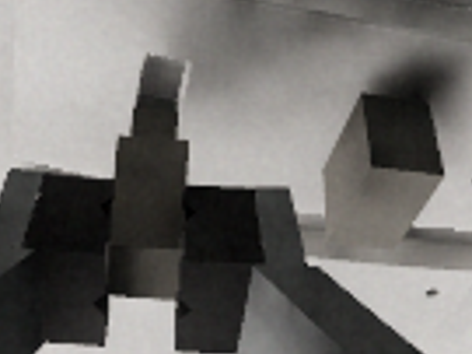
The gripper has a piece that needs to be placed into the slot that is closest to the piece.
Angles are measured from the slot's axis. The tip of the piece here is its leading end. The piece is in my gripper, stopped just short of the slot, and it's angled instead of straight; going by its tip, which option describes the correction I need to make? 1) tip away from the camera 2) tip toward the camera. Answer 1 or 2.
2
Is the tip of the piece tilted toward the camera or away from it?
away
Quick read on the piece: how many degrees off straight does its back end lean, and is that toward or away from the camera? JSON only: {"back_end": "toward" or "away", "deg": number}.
{"back_end": "toward", "deg": 14}
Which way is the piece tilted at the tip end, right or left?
Left
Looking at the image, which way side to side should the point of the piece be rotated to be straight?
Right
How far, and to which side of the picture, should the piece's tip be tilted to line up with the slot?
3° to the right
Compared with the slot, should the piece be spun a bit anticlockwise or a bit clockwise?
clockwise
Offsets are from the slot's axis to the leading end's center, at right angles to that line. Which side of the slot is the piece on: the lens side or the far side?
the far side
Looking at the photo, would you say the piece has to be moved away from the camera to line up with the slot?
No
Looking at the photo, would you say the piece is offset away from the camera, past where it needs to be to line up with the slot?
Yes
